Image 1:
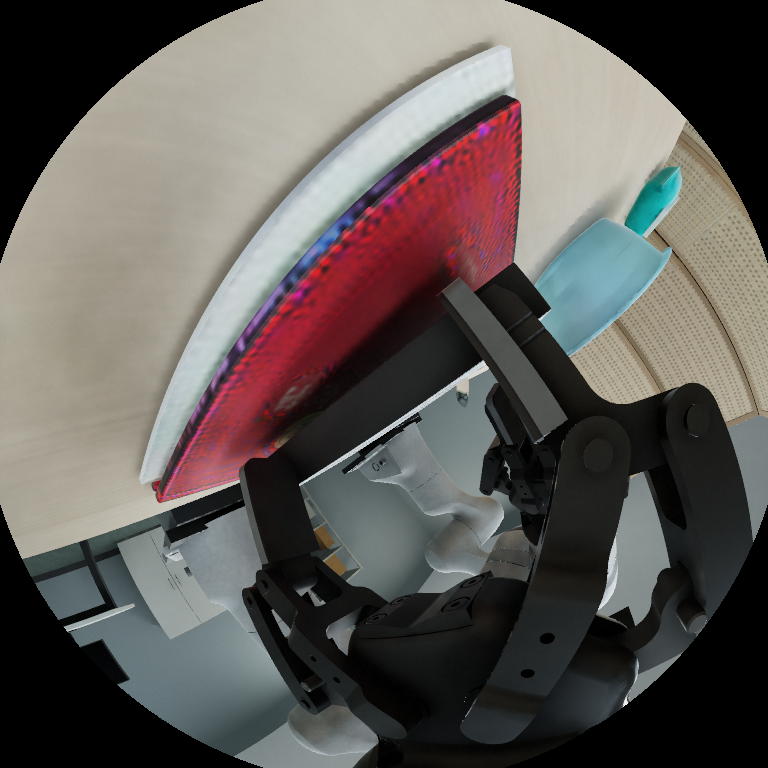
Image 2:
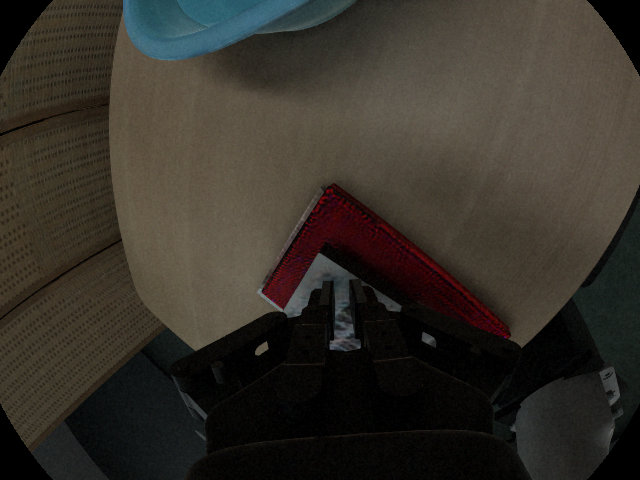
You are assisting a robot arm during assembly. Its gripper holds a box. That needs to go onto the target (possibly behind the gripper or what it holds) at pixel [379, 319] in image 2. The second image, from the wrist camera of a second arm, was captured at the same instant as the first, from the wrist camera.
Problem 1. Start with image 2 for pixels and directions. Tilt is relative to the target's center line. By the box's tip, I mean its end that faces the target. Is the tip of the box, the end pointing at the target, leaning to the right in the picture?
No
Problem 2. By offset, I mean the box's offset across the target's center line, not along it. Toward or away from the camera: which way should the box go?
Away from the camera
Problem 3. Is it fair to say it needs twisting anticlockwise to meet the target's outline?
No
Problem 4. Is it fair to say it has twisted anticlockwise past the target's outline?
Yes
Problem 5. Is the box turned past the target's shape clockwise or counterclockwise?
counterclockwise
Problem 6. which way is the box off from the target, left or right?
left
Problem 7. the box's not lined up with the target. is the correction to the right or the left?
to the right
